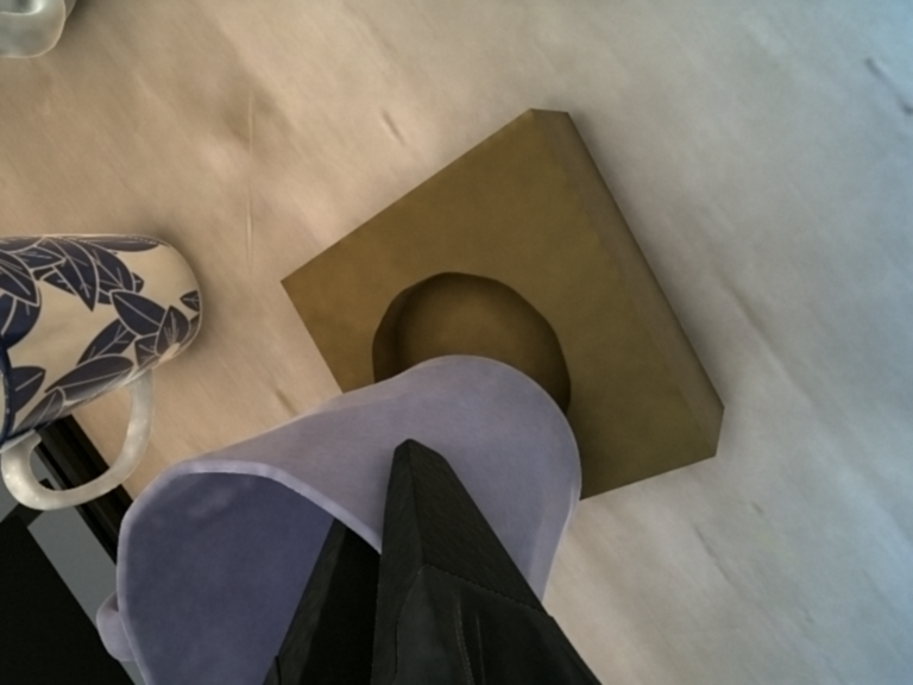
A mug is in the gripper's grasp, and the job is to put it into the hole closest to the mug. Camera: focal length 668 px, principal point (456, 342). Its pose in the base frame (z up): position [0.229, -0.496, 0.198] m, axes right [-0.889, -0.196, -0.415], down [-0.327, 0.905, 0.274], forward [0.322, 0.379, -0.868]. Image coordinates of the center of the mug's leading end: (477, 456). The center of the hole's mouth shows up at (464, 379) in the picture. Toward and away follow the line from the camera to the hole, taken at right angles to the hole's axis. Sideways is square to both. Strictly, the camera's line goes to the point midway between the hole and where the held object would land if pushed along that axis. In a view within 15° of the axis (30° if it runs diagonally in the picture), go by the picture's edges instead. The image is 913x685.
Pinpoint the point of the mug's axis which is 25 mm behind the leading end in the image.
(443, 490)
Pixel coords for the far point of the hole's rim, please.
(403, 439)
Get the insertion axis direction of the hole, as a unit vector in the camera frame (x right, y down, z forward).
[0.41, -0.27, 0.87]
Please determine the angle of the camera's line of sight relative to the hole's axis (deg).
31.1
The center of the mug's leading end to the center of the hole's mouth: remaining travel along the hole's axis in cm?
1.28 cm
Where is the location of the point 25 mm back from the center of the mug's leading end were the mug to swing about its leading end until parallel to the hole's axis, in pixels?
(444, 492)
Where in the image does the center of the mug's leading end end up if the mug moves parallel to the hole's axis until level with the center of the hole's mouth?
(492, 440)
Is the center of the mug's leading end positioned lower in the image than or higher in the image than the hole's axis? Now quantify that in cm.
2.15 cm lower
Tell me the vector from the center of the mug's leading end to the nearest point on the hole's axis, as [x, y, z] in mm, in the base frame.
[14.5, -18.0, 0.0]
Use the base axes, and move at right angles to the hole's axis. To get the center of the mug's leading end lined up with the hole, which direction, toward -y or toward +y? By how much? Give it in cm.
1.80 cm -y
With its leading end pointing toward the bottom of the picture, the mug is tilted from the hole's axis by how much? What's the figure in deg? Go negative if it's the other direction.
1.3
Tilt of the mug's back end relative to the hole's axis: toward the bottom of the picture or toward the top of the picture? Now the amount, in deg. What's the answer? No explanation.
1.3 degrees up
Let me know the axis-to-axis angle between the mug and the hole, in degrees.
1.4
